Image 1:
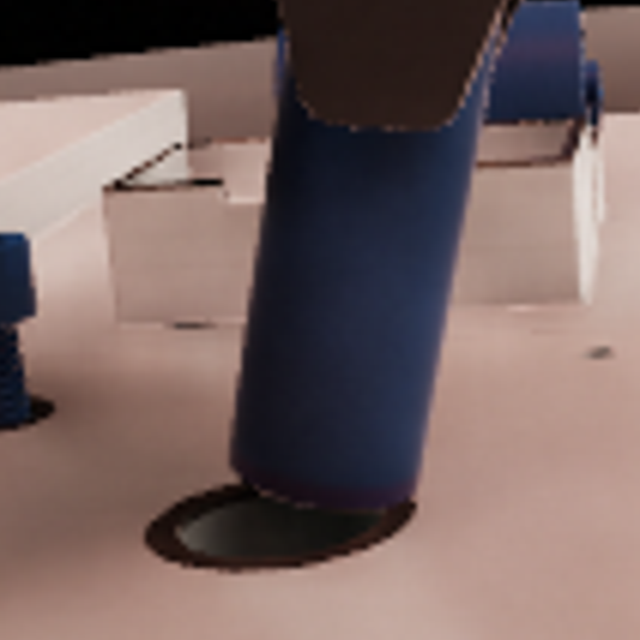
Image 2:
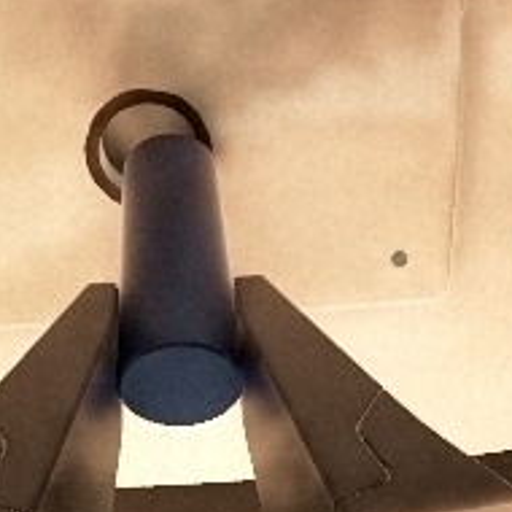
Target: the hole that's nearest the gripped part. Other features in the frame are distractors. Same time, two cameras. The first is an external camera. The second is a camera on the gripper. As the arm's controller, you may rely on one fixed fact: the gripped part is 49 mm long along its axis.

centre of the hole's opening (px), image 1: [280, 518]
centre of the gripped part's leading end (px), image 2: [170, 172]
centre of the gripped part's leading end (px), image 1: [322, 474]
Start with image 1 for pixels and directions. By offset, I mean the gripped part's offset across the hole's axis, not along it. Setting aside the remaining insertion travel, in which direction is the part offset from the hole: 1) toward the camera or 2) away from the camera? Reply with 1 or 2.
2
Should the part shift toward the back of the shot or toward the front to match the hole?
Toward the front
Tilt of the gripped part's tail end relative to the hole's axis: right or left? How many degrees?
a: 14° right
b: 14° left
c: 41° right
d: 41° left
a
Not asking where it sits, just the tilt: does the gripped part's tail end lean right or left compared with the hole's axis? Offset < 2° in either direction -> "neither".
right
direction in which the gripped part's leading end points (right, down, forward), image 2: [-0.02, -0.54, 0.84]
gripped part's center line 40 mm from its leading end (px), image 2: [178, 338]
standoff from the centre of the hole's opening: 2.5 mm
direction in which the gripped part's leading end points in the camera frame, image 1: [-0.17, 0.95, 0.26]
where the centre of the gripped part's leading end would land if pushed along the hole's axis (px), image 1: [326, 502]
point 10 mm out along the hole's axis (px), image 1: [266, 403]
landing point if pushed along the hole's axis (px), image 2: [170, 167]
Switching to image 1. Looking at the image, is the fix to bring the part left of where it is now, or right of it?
The fix is to bring it left.
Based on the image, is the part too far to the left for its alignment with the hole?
No
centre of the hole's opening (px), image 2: [148, 151]
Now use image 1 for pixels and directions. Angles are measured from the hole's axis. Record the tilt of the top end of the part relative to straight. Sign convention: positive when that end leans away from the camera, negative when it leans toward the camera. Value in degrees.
-4°
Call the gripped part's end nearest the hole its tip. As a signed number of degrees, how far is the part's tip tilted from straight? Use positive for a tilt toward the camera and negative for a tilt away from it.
-4°
